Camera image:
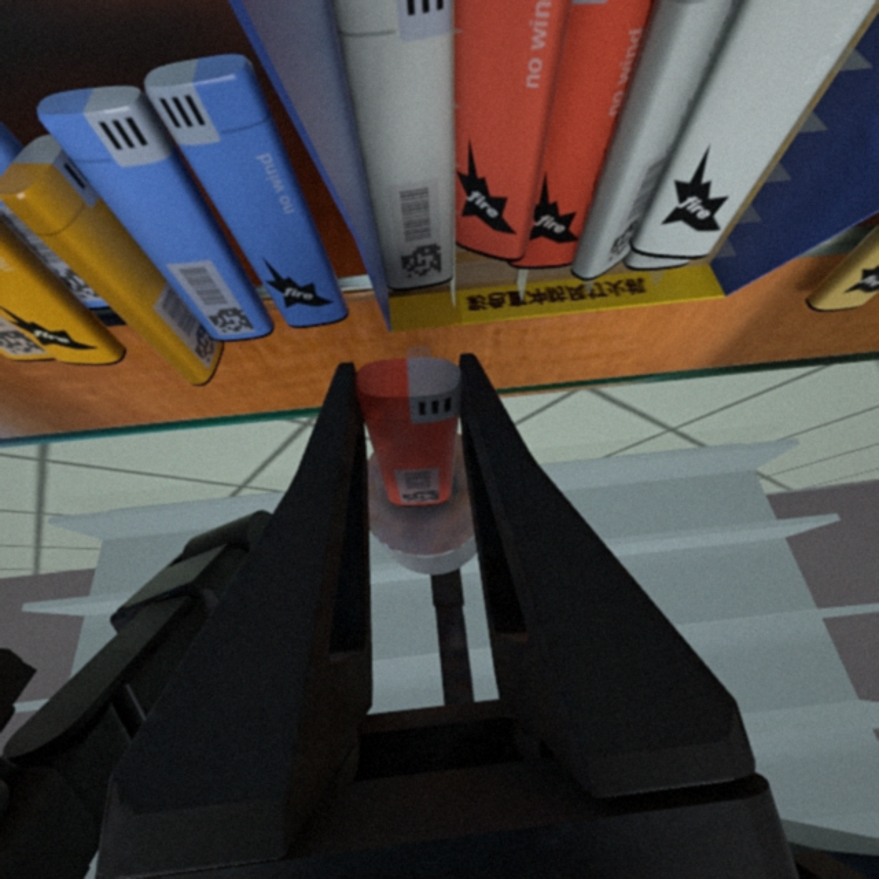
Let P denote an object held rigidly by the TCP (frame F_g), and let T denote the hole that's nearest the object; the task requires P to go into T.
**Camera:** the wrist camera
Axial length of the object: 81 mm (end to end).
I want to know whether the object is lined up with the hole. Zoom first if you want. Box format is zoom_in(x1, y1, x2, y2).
zoom_in(370, 390, 540, 560)
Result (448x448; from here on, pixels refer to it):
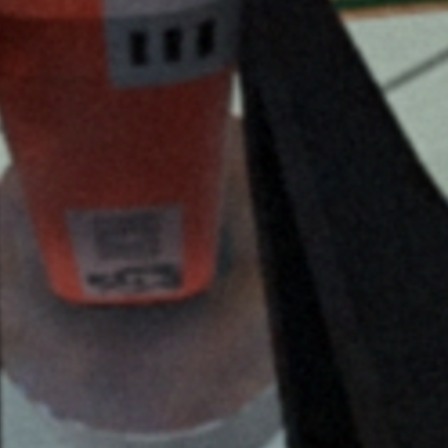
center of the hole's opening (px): [148, 255]
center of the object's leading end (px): [132, 270]
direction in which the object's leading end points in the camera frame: [-0.01, 0.44, 0.90]
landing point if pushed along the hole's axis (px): [132, 272]
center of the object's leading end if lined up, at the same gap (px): [148, 253]
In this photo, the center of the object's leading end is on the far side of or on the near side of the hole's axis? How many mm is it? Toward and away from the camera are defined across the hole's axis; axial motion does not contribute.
2.0 mm to the near side
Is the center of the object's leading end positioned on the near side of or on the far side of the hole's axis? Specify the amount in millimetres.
2.0 mm to the near side
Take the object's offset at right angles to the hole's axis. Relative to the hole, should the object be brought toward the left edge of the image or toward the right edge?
It should be brought toward the right edge.
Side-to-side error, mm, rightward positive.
-2.9 mm
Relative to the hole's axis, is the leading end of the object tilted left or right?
left
